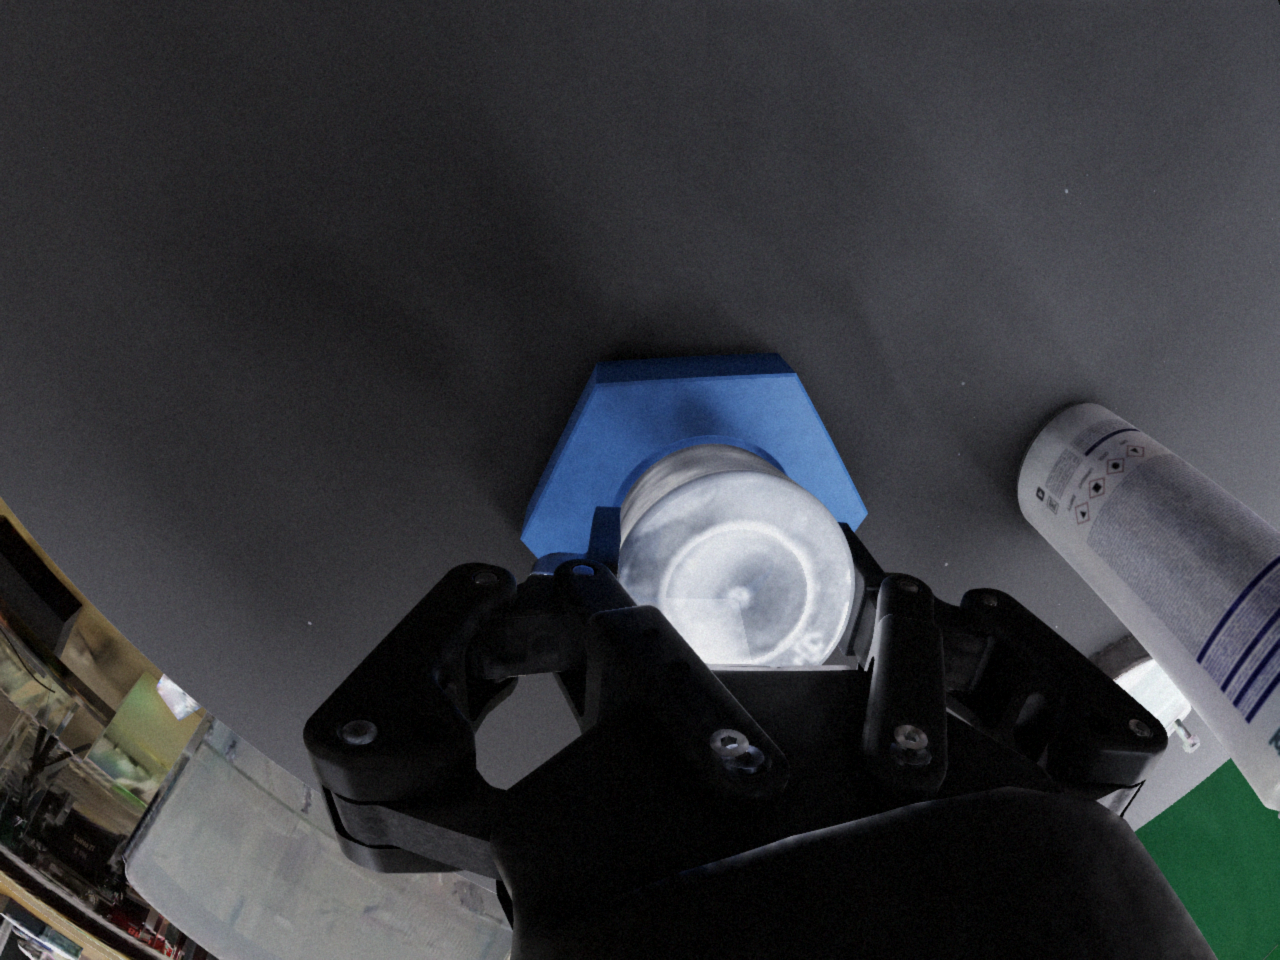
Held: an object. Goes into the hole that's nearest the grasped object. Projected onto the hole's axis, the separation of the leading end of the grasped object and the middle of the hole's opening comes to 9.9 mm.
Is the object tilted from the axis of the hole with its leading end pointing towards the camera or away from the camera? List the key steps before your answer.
If it were straight, the object would be seen about 35° from end-on
It's seen about 18° from end-on
Its rear end leans 35 - 18 = 17° towards the camera, so its leading end points away from the camera
Final answer: Away
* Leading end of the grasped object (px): (705, 545)
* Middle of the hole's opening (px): (699, 528)
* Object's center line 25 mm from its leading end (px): (716, 571)
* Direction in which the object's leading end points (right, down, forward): [-0.02, -0.17, 0.98]
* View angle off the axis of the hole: 33°
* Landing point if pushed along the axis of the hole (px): (700, 528)
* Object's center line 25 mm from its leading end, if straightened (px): (717, 595)
